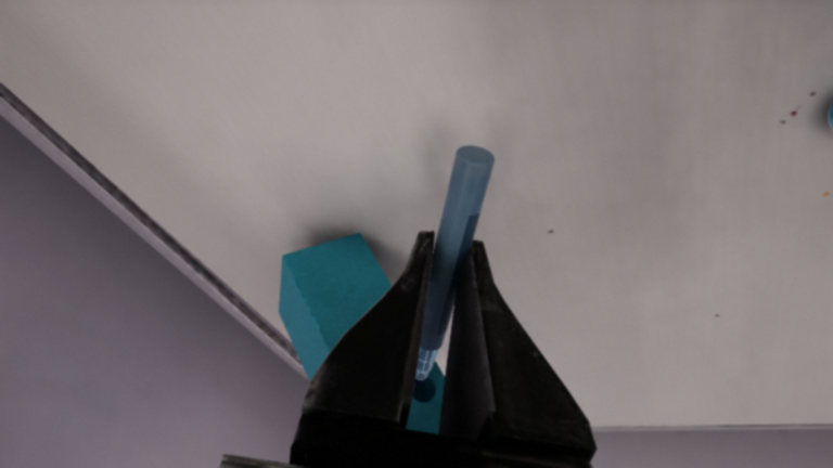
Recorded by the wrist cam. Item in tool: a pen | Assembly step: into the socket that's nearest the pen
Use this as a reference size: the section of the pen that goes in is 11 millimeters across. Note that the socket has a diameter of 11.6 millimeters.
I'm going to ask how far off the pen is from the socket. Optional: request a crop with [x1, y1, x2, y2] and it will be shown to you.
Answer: [370, 310, 500, 440]
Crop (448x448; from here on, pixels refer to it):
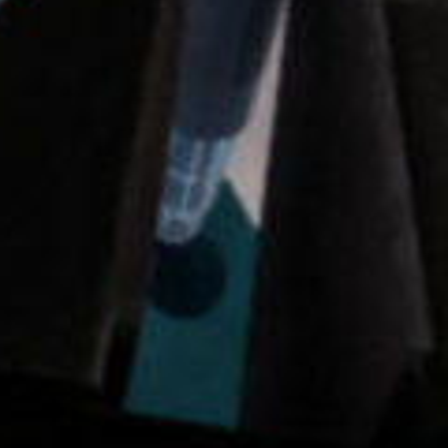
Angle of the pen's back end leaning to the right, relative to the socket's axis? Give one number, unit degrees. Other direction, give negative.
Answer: -4
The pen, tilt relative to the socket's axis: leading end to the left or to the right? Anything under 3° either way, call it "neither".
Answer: Right
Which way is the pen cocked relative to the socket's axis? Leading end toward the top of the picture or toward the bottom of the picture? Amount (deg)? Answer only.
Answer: Down, 15°
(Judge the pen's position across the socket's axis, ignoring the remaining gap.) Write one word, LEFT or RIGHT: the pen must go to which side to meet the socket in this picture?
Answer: RIGHT
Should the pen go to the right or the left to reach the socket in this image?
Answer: The right
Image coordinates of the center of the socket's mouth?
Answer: x=181, y=271
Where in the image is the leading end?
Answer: x=164, y=255
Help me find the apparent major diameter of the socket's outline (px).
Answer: 99 px
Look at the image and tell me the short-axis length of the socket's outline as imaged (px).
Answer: 89 px
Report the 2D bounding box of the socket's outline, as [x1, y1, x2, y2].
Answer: [134, 224, 227, 319]
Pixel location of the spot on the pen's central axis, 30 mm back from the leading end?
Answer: x=207, y=84
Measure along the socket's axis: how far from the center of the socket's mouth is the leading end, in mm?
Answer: 2.2 mm
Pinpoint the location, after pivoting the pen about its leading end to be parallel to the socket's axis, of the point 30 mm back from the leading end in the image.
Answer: x=232, y=149
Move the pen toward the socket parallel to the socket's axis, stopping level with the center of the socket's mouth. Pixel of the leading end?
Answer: x=160, y=262
